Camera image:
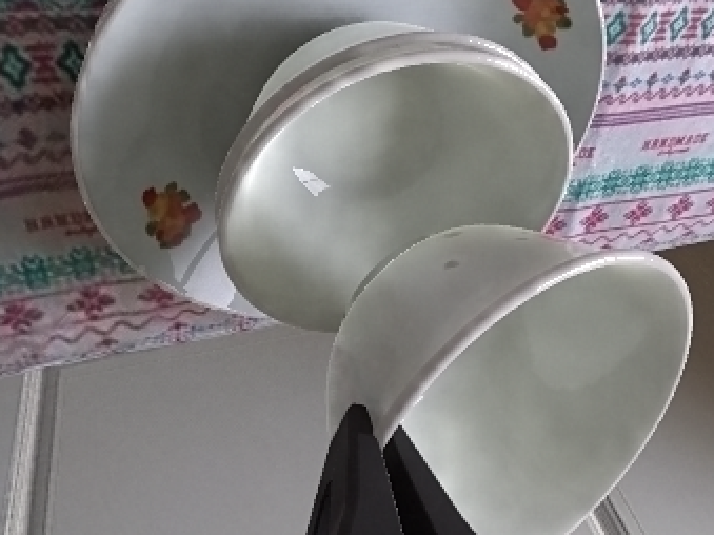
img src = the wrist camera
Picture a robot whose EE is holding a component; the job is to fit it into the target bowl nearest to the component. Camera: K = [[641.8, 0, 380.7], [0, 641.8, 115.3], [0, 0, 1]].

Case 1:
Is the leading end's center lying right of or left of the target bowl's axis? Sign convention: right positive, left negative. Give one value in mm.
-8.7

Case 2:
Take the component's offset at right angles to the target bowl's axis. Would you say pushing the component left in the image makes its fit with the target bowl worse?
Yes

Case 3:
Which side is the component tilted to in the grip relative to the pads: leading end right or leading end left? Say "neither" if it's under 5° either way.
left

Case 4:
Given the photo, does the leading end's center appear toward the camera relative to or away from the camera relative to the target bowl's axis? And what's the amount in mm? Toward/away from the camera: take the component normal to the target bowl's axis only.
away, 27.8 mm

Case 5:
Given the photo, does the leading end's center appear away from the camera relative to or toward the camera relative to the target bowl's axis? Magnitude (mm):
away, 27.8 mm

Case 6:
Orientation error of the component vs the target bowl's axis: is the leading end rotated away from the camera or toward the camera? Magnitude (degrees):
away, 5°

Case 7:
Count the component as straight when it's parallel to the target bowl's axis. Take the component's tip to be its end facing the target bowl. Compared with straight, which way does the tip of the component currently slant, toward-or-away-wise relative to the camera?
Away from the camera

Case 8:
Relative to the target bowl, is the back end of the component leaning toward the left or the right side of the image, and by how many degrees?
Toward the right side, 15 degrees

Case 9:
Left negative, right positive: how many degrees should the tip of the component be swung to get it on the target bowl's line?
15°

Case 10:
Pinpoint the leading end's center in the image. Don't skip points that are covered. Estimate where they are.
[418, 307]

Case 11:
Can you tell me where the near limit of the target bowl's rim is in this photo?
[353, 83]

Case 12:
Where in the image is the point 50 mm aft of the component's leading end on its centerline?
[528, 434]

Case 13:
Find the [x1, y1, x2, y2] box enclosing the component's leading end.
[340, 231, 488, 379]

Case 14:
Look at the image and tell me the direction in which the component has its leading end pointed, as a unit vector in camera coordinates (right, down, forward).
[-0.49, -0.39, 0.78]

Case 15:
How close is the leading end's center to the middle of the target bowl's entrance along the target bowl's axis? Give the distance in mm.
11.3 mm

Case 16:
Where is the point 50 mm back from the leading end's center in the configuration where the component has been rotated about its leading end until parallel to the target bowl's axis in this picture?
[487, 469]

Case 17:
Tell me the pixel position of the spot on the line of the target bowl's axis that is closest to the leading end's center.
[421, 242]

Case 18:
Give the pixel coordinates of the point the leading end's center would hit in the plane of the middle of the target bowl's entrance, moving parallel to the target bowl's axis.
[406, 279]
